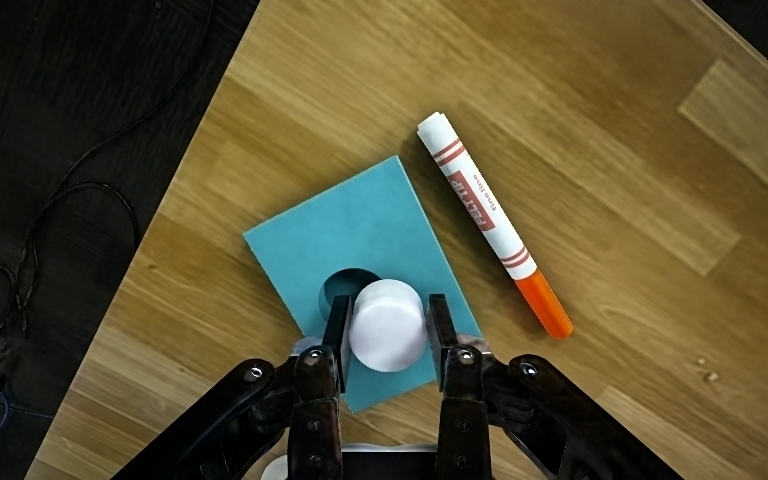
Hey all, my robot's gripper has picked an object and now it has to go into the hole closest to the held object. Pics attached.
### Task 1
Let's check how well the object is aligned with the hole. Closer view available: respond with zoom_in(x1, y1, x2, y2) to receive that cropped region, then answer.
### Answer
zoom_in(240, 180, 510, 450)
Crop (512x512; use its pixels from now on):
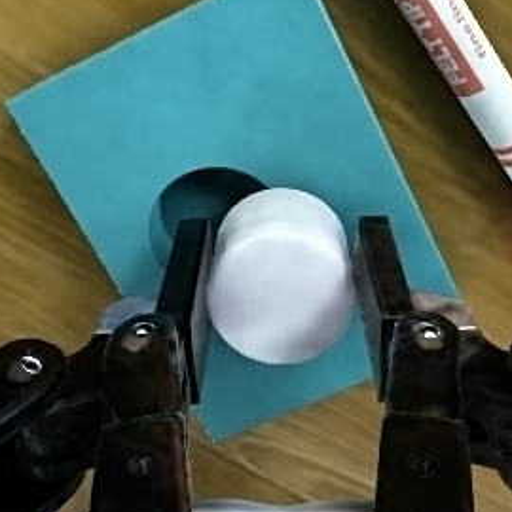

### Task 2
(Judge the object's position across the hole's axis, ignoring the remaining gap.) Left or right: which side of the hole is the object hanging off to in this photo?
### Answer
right

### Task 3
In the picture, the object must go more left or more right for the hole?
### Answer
More left

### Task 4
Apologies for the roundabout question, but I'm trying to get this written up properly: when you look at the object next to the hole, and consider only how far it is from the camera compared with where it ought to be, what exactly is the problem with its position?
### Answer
It's too far from the camera

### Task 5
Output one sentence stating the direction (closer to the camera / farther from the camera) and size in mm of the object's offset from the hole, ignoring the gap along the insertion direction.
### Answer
The object is 2.3 mm farther from the camera.
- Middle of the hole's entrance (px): (217, 232)
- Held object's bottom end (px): (281, 249)
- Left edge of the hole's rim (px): (148, 225)
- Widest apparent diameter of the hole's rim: 139 px
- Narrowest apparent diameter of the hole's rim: 127 px
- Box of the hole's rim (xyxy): [148, 167, 287, 295]
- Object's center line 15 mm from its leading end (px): (281, 278)
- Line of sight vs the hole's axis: 26.0°
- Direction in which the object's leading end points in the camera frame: [0.02, -0.25, 0.97]
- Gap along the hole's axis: 1.1 mm
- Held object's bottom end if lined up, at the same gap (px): (217, 234)
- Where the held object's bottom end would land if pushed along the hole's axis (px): (281, 247)
